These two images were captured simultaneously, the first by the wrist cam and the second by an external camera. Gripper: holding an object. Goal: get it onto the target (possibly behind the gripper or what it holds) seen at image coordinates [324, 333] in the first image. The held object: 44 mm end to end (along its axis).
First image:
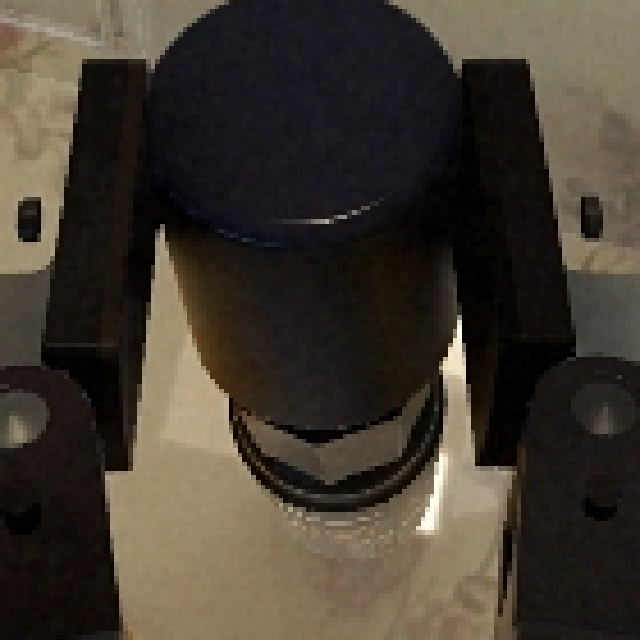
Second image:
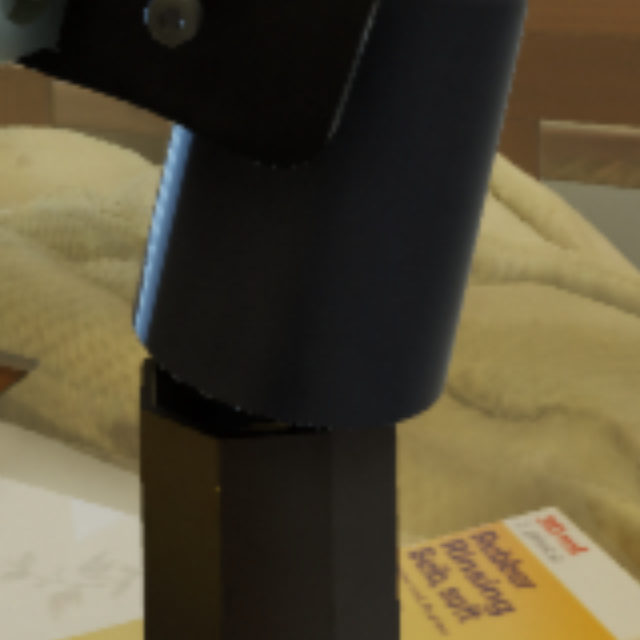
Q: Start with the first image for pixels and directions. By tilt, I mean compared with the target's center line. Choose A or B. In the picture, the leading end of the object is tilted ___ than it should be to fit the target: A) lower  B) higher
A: A
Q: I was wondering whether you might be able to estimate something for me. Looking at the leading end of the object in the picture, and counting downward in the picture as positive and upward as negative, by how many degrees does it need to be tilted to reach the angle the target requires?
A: -13°
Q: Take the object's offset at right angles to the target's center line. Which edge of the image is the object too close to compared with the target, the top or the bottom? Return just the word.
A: top
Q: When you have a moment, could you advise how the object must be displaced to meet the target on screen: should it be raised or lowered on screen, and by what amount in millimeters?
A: Lowered, 3.0 mm
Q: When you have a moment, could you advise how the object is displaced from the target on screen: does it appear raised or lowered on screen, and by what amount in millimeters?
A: Raised, 3.0 mm
